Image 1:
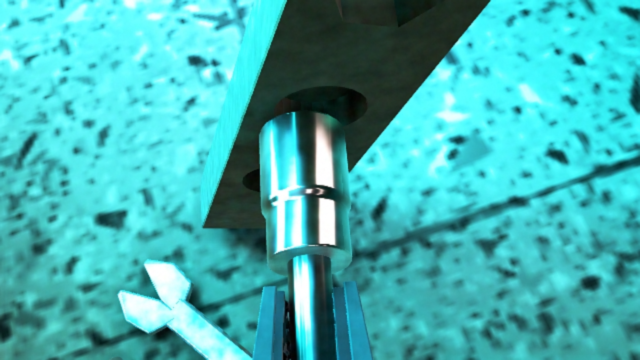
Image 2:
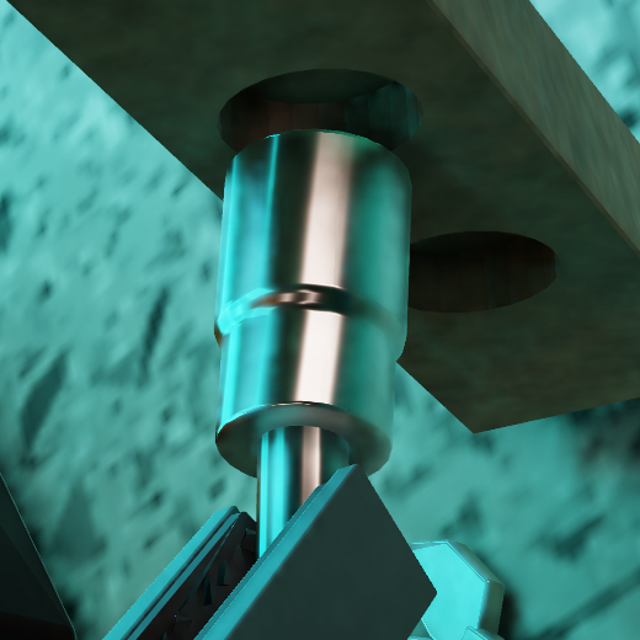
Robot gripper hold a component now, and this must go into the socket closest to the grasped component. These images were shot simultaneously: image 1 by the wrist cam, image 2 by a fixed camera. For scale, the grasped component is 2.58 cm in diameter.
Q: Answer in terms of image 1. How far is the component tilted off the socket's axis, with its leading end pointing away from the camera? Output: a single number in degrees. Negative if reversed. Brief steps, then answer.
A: If it were straight, the component would be seen about 64° from end-on
It's seen about 57° from end-on
Its back end leans 64 - 57 = 7° toward the camera, so its leading end points away from the camera
Answer: 7

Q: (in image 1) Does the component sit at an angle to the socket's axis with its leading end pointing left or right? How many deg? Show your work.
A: Leading end at [301, 134]
50 mm back along its center line: [311, 290]
If it were straight, that would be at [315, 297]
The difference has a component of 3.3 px left
At about 3.68 px/mm, that's 3.3 / 3.68 = 0.9 mm
Its back end leans asin(0.9 / 50) = 1° that way, so its leading end points right
Answer: right, 1°

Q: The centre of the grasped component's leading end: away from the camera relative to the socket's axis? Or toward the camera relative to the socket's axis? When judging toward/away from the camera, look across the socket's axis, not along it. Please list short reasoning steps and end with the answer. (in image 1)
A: Image 1: leading end at [301, 134], socket at [321, 110]
Image 2: leading end at [318, 178], socket at [320, 120]
Let g be the gap along the axis, d the offset away from image 1's camera, and s the offset to the right in image 1
s ≈ -6.5 mm
In image 1 it looks 6.8 mm out along the axis: 0.89 g + 0.46 d + 0.01 s = 6.8
In image 2 it looks -0.7 mm across the axis (right is positive): 0.64 d + 0.77 s = -0.7
Solving: g = 4.2 mm, d = 6.7 mm
Answer: away

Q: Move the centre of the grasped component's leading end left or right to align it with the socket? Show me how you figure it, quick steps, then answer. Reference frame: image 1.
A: Leading end at [301, 134], socket at [321, 110]
Gap along the axis ≈ 4.3 mm
Pushed straight in, it lands at [300, 122]
Its miss has a component of 21.4 px left
Scale that way ≈ 3.3 px/mm
Offset = 21.4 / 3.3 = 6.5 mm
Answer: right
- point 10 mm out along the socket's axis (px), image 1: [324, 140]
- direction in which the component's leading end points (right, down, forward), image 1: [-0.07, -0.87, 0.49]
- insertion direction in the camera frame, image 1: [-0.09, -0.93, 0.37]
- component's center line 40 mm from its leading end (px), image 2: [304, 433]
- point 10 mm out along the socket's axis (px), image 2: [324, 184]
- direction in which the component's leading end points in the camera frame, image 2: [0.06, -0.82, 0.57]
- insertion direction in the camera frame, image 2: [-0.04, -0.87, 0.49]
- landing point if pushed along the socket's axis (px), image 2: [316, 151]

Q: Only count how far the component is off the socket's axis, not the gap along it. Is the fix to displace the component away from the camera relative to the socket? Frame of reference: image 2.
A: No
